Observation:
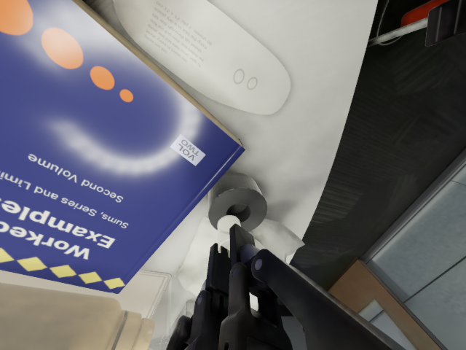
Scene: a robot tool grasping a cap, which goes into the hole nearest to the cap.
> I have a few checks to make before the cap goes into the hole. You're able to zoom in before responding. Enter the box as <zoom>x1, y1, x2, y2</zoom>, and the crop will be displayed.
<zoom>190, 180, 290, 280</zoom>
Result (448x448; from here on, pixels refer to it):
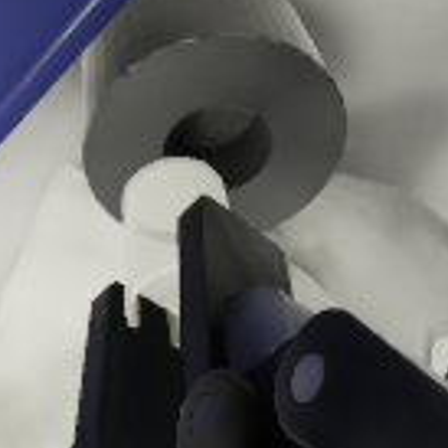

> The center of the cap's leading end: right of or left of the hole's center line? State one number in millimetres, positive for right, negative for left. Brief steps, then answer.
Leading end at (173, 194), hole at (218, 149)
Gap along the axis ≈ 16.5 mm
Pushed straight in, it lands at (165, 146)
Its miss has a component of 50.6 px left
Scale that way ≈ 4.05 px/mm
Offset = 50.6 / 4.05 = 12.5 mm
Answer: -12.5

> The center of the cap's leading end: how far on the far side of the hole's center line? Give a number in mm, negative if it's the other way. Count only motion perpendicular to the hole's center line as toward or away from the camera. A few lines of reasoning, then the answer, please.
Leading end at (173, 194), hole at (218, 149)
Gap along the axis ≈ 16.5 mm
Pushed straight in, it lands at (165, 146)
Its miss has a component of 15.4 px towards the camera
Scale that way ≈ 3.15 px/mm
Offset = 15.4 / 3.15 = 4.9 mm
Answer: -4.9

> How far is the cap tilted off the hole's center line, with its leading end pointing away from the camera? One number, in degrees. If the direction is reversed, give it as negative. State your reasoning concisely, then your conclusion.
Leading end at (173, 194)
10 mm back along its center line: (178, 228)
If it were straight, that would be at (179, 228)
The difference has a component of 0.2 px away from the camera
At about 3.45 px/mm, that's 0.2 / 3.45 = 0.1 mm
Its back end leans asin(0.1 / 10) = 1° that way, so its leading end points towards the camera
Answer: -1

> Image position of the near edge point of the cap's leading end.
(164, 156)
